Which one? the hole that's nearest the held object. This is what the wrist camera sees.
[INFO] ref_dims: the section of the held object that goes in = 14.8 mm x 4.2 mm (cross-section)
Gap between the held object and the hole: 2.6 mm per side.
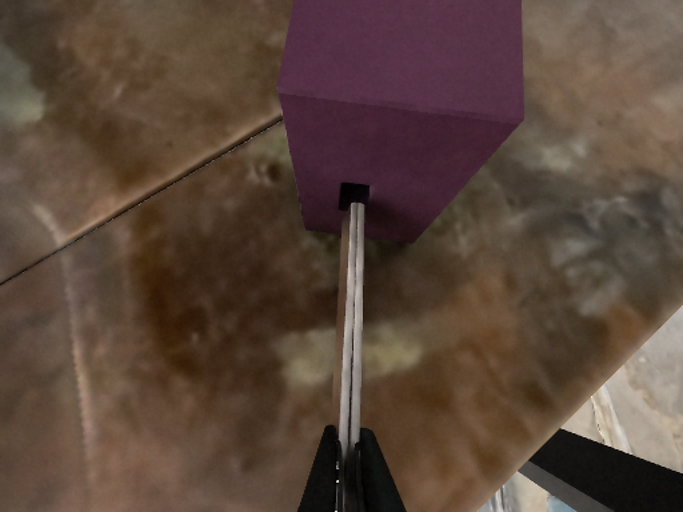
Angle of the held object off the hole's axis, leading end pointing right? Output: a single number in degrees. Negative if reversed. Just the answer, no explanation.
-4
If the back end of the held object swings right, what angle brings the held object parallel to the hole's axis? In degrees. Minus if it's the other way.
-4
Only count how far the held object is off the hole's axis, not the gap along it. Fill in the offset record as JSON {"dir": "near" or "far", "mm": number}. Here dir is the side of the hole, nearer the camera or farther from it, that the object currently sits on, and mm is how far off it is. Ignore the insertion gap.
{"dir": "far", "mm": 2.5}
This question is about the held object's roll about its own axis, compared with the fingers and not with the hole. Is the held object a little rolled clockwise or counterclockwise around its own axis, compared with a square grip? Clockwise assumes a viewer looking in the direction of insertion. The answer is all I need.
Clockwise
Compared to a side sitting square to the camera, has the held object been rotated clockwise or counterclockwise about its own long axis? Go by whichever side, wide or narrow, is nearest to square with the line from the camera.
Clockwise
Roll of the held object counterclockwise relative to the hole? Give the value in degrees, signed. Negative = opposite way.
-8
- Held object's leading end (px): [352, 212]
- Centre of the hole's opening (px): [354, 199]
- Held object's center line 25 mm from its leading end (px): [349, 294]
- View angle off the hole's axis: 66 deg
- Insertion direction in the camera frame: [0.12, -0.96, 0.25]
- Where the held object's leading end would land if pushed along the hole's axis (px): [353, 202]
